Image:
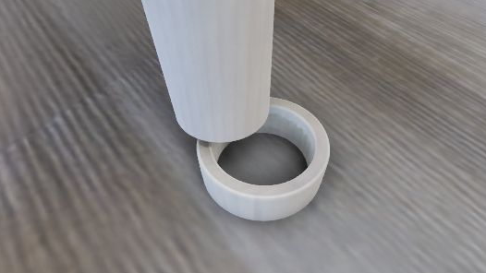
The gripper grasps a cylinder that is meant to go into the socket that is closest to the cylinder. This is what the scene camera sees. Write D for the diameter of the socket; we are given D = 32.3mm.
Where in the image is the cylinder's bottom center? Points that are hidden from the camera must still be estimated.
(222, 108)
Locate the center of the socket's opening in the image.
(263, 140)
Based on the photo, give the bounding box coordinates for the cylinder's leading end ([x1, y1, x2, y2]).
[176, 79, 268, 142]
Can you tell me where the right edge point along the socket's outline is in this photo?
(315, 138)
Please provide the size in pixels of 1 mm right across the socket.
3.2
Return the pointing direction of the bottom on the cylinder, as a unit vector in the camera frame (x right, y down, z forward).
[-0.02, 0.60, 0.80]
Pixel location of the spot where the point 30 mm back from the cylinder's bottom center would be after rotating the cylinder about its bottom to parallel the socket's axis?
(212, 15)
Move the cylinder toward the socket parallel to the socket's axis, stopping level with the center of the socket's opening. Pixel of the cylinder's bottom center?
(223, 117)
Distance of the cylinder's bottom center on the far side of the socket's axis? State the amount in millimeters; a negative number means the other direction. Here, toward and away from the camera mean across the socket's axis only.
+10.8
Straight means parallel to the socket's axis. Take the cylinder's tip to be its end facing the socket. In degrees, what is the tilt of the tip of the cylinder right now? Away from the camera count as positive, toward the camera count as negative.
-2°
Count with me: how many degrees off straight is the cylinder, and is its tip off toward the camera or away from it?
2 degrees, toward the camera.
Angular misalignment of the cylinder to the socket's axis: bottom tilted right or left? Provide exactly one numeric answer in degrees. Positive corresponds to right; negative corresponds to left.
0
